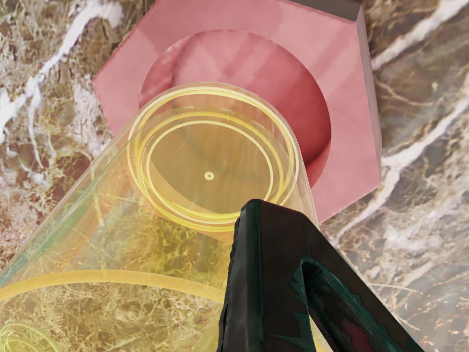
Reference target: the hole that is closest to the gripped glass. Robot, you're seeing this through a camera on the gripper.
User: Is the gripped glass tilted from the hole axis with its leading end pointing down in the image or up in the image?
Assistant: Up

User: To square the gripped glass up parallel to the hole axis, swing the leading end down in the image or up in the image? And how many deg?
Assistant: Down, 9°

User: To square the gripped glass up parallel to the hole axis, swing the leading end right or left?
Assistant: Right

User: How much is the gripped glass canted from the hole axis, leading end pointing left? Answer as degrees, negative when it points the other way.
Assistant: 10

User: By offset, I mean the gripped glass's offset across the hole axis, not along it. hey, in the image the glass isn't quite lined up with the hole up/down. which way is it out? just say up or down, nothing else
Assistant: down

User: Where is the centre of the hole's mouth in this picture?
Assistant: (229, 131)

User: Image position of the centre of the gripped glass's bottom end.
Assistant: (213, 158)

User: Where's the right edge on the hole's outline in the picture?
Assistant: (330, 143)

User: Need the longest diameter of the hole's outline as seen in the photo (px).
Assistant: 201 px

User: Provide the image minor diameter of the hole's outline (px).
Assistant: 178 px

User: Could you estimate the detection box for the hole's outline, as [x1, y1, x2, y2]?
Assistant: [138, 29, 330, 217]

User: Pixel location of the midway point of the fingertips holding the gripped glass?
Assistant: (168, 307)

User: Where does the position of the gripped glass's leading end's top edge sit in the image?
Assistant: (209, 79)

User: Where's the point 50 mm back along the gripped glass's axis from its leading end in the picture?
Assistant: (188, 263)

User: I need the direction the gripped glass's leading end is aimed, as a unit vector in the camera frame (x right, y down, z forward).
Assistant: [0.10, -0.60, 0.80]

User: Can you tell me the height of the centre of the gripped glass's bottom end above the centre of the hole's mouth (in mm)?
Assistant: 12.2 mm

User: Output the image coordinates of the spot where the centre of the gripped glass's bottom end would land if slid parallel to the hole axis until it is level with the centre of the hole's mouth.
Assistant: (223, 145)
